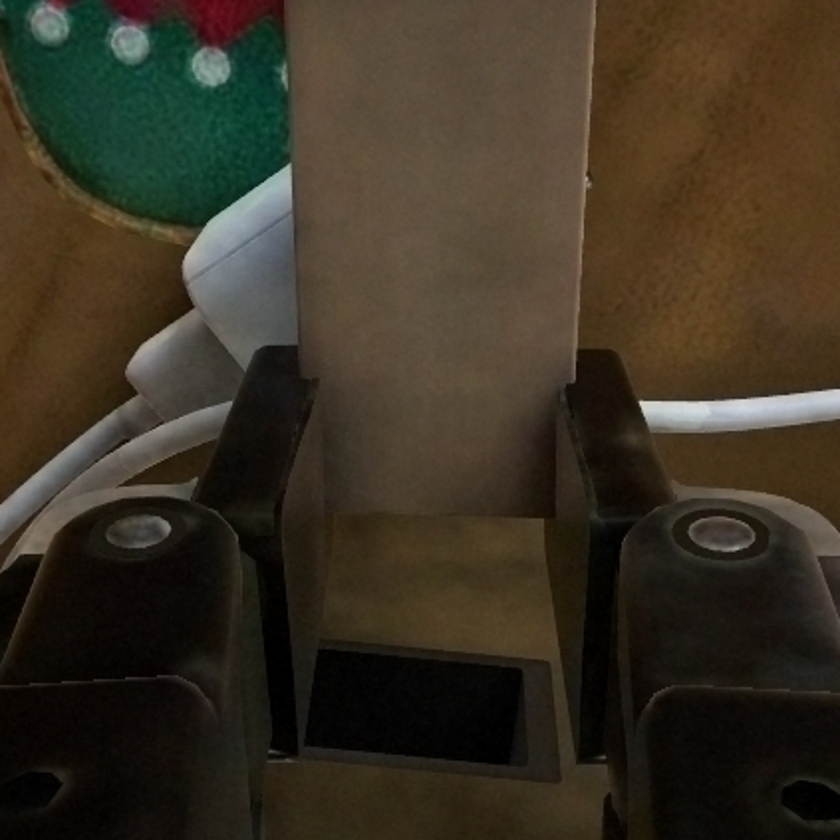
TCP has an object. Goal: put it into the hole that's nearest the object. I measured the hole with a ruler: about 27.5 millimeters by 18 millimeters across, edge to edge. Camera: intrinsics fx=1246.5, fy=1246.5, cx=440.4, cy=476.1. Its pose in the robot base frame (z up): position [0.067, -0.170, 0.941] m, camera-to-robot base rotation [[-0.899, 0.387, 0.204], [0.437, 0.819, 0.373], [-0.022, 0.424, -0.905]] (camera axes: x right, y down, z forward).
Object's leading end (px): (439, 483)
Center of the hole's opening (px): (399, 702)
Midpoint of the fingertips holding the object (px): (436, 441)
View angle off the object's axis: 65°
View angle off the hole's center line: 54°
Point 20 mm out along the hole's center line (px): (416, 540)
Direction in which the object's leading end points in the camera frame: [-0.01, 0.91, 0.42]
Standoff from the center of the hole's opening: 27.8 mm
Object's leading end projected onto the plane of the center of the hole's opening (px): (414, 717)
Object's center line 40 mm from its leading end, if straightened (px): (486, 53)
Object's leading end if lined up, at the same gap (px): (423, 471)
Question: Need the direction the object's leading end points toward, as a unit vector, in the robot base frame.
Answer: [0.44, 0.90, 0.01]
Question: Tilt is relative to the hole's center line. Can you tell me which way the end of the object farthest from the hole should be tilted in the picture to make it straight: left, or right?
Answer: Right
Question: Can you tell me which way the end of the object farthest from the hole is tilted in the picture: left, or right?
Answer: Left
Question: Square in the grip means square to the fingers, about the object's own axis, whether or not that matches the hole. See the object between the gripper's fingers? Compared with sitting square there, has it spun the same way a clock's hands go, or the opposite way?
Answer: It has spun the same way as a clock's hands, by 3°.
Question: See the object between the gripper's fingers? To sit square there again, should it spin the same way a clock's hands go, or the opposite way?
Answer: It should spin the opposite way to a clock's hands, by 3°.
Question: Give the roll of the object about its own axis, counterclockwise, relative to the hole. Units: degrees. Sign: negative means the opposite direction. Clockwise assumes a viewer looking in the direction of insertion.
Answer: -1
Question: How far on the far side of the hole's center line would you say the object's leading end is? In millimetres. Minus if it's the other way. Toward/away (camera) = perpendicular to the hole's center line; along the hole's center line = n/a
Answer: -2.4
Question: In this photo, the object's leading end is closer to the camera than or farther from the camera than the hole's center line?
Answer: Closer
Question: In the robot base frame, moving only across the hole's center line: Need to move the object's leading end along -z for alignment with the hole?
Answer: Yes
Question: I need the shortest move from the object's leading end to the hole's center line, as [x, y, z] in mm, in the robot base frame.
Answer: [1.4, -0.9, -2.5]
